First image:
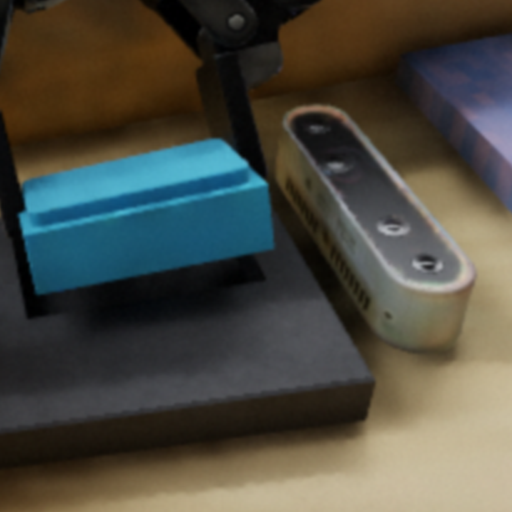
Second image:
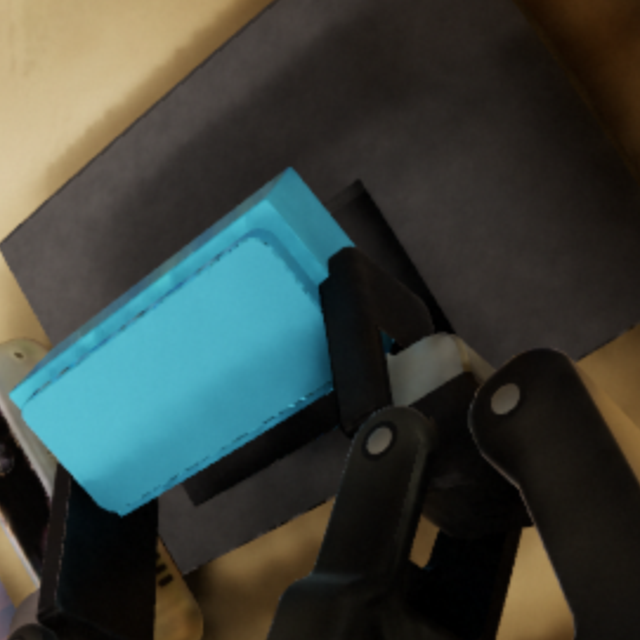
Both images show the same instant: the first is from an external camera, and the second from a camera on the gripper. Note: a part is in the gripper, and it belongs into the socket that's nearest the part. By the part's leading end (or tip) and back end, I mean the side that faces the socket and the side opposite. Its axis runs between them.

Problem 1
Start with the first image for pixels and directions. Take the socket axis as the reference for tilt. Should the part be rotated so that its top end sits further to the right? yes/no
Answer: yes
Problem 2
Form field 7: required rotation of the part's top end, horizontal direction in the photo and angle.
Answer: Right, 6°
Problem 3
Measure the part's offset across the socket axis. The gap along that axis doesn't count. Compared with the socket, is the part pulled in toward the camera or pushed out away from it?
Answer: Pulled in
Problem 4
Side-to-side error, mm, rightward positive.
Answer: 3 mm
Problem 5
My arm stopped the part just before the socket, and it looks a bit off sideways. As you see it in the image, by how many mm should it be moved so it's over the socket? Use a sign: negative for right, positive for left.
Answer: +3 mm
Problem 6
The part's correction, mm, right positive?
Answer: -3 mm
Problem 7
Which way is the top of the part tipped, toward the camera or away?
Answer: away
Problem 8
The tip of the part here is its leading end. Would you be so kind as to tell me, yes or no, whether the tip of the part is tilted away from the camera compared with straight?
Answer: No
